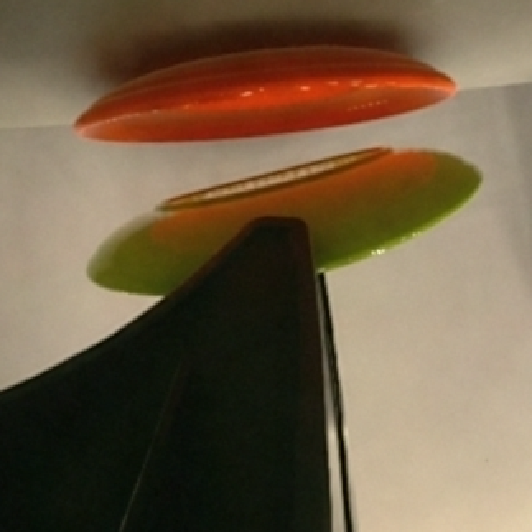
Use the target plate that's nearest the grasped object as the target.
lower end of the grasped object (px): (273, 175)
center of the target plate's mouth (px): (266, 125)
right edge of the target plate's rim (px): (433, 104)
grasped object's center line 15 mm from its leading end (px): (282, 212)
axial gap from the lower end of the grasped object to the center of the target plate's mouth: 20.3 mm
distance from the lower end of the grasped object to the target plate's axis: 6.6 mm
